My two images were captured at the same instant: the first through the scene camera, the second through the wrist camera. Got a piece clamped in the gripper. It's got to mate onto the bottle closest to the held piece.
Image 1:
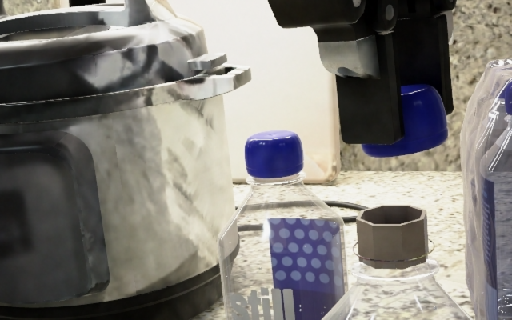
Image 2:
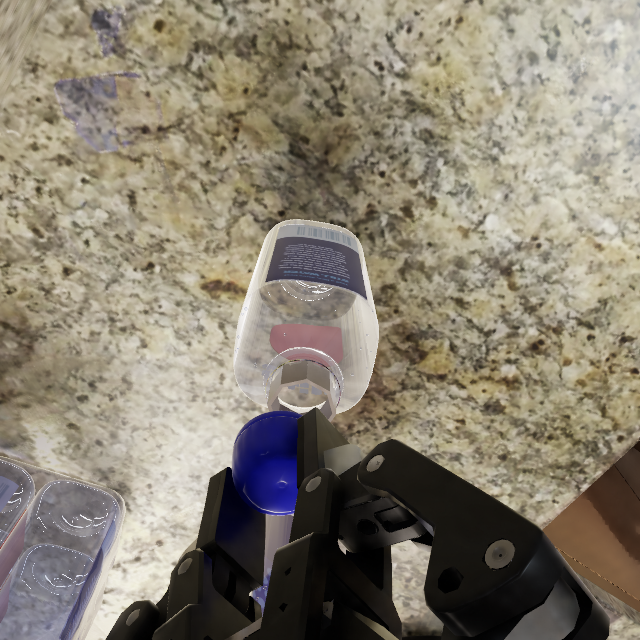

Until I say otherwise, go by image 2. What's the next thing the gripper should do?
Swing the piece's back end 6 deg left and 4 deg closer to the camera, pivoting on its leading end. Move the piece 0.007 m right. Then guide it straight on.
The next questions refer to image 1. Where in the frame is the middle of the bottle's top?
(391, 214)
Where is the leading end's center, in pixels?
(405, 146)
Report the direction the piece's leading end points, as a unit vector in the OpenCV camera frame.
[0.21, 0.96, 0.18]
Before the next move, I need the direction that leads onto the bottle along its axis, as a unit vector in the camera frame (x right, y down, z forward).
[0.10, 0.97, 0.23]
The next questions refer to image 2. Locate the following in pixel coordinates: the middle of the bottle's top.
(301, 409)
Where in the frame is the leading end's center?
(279, 445)
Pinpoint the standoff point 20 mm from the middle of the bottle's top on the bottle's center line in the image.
(300, 438)
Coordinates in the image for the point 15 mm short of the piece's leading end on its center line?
(280, 474)
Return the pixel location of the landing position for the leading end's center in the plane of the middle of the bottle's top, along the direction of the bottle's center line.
(283, 408)
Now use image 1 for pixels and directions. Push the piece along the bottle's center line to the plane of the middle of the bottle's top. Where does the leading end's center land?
(409, 211)
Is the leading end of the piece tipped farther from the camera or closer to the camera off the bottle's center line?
Closer
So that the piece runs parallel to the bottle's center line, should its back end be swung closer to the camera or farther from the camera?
Closer
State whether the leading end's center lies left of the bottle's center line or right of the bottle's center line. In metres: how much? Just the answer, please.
0.007 m right
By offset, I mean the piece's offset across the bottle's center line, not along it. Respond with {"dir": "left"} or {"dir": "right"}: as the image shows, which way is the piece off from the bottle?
{"dir": "right"}
